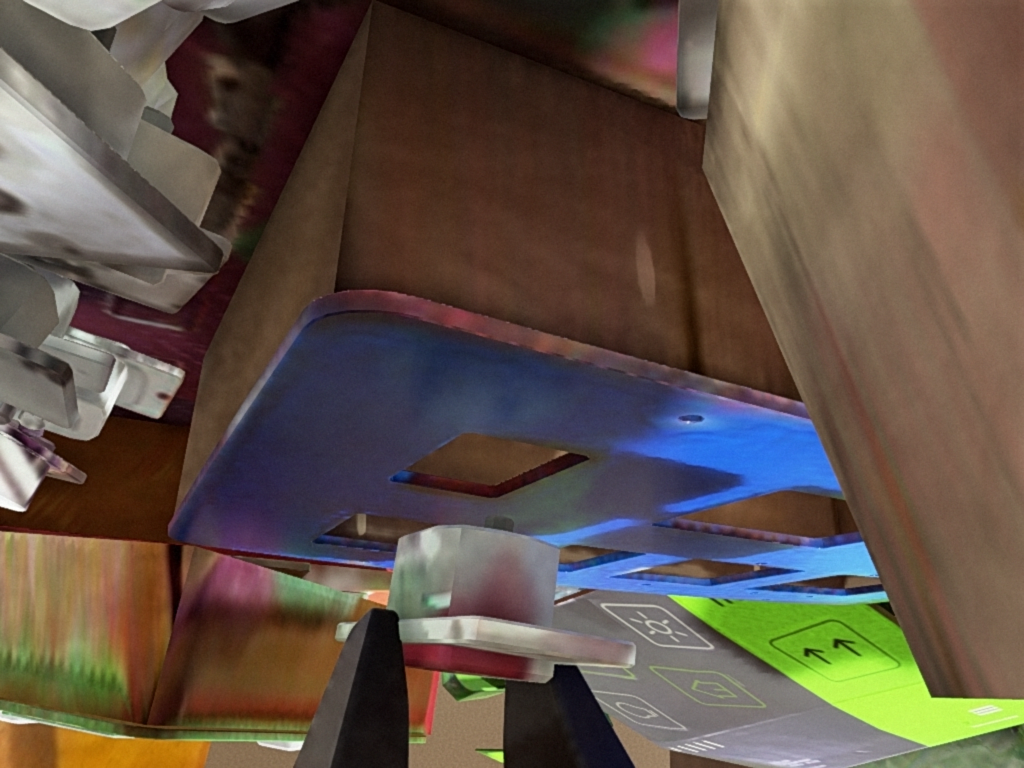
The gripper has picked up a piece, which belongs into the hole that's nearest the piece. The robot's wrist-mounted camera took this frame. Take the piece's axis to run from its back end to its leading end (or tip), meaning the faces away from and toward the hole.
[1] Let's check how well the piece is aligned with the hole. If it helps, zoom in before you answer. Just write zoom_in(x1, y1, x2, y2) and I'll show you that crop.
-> zoom_in(240, 330, 640, 730)
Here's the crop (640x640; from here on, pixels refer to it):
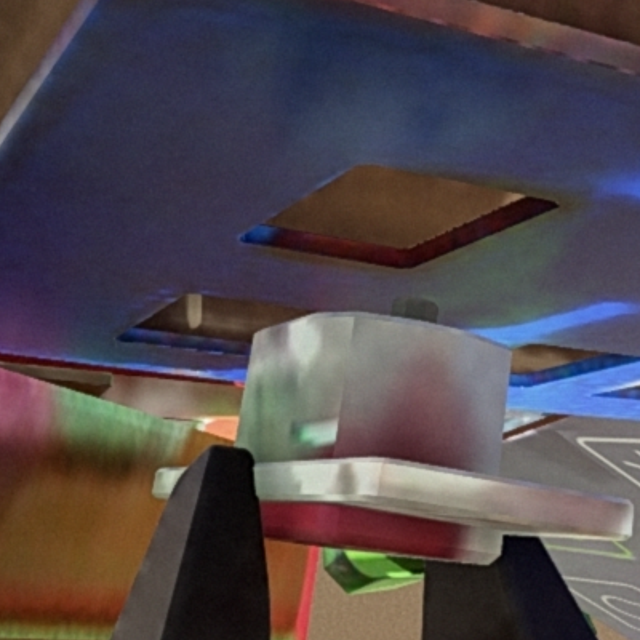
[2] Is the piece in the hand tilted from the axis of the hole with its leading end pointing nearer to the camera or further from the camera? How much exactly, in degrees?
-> 0°
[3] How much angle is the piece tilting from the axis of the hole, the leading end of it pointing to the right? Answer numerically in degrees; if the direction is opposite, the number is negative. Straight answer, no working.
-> 4
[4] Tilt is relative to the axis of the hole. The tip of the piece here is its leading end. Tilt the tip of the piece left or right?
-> Left
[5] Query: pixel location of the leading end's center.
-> (383, 310)
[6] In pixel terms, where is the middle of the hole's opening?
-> (387, 221)
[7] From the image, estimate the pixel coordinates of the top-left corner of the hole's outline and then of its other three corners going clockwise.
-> (234, 239), (361, 162), (564, 202), (406, 266)
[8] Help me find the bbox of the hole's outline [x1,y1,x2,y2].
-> [234, 162, 564, 266]
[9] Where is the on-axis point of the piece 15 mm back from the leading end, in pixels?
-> (361, 470)
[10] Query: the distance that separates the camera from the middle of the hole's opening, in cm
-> 12.7 cm
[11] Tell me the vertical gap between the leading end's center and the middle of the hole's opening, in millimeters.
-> 8.3
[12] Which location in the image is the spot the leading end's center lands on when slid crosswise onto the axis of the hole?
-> (381, 306)
